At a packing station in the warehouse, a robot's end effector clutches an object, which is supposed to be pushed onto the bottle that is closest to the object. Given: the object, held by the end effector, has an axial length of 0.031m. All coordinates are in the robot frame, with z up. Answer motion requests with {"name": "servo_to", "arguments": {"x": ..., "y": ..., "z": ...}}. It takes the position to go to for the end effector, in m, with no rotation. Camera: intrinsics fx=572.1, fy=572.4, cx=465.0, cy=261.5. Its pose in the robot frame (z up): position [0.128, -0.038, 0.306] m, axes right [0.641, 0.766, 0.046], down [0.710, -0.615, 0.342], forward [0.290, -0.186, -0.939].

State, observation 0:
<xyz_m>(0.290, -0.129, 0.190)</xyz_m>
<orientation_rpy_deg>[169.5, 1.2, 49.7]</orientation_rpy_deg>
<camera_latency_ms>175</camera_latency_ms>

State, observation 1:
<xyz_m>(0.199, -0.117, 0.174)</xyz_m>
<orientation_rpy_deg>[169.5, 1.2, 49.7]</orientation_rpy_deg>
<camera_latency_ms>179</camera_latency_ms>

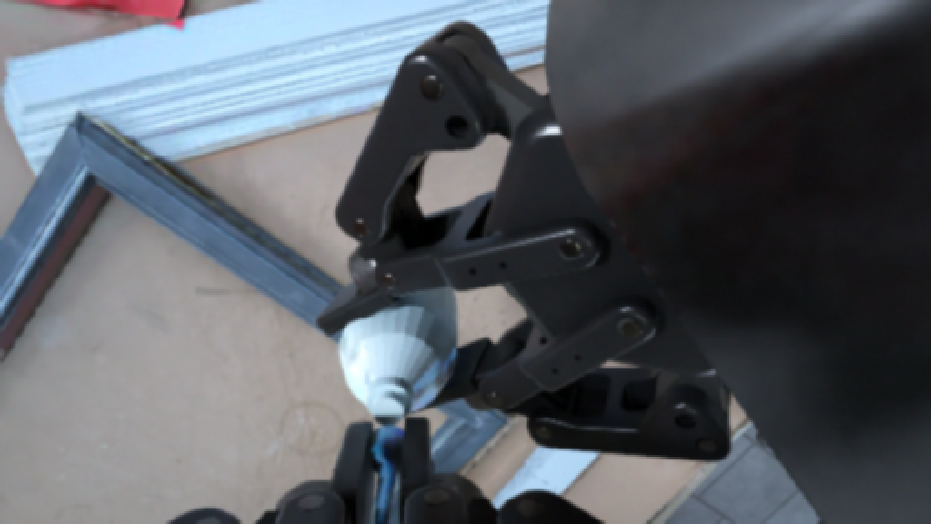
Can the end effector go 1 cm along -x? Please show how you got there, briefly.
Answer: Now at (0.199, -0.117, 0.174)
Move by (-0.010, 0.000, 0.000)
x: 0.199 - 0.010 = 0.189
y: -0.117 + 0.000 = -0.117
z: 0.174 + 0.000 = 0.174
Answer: {"name": "servo_to", "arguments": {"x": 0.189, "y": -0.117, "z": 0.174}}
